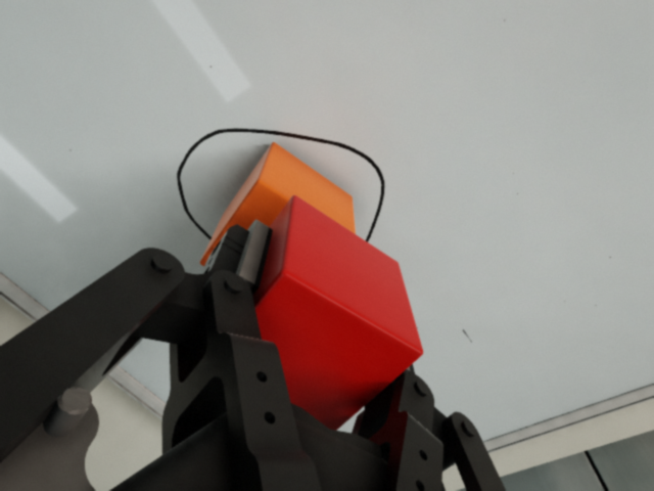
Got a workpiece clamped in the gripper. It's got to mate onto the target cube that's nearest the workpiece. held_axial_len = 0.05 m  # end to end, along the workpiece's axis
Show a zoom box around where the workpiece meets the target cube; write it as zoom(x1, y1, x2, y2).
zoom(120, 100, 460, 440)
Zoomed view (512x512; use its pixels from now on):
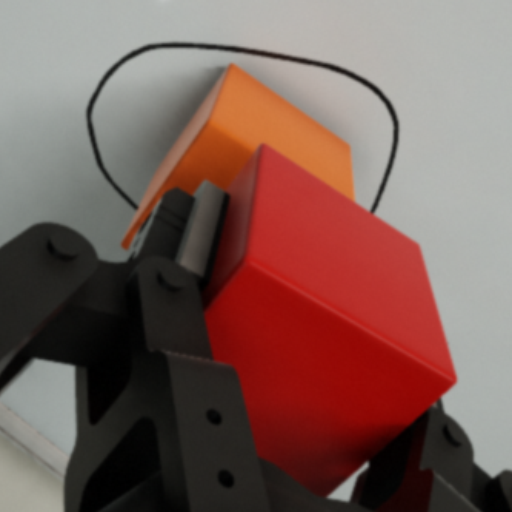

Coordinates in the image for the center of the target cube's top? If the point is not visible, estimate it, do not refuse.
(236, 234)

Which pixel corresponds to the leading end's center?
(288, 261)

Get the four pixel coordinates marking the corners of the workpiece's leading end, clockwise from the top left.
(262, 139), (421, 243), (309, 361), (158, 278)

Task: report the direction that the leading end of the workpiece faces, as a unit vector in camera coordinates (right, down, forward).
[-0.01, -0.50, 0.86]

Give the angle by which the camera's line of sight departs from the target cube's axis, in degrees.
34°

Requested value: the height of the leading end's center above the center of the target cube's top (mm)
15.7 mm

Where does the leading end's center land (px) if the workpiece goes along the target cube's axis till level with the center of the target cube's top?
(290, 229)

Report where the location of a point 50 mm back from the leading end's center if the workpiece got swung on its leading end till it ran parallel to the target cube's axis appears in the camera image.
(276, 407)

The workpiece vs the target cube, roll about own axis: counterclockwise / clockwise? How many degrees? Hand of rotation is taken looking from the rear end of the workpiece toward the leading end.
0°

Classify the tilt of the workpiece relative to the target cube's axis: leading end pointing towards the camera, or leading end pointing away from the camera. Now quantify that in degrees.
away, 1°

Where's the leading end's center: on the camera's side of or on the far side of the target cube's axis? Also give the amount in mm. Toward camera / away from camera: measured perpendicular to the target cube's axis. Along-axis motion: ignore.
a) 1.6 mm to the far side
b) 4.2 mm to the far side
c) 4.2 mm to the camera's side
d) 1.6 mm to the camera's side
c

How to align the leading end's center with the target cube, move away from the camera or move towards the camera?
away

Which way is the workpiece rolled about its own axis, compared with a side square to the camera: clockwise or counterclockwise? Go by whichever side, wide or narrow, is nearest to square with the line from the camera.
clockwise

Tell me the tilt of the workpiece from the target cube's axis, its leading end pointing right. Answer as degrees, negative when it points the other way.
-1

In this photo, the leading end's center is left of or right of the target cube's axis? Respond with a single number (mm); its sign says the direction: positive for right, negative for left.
15.1
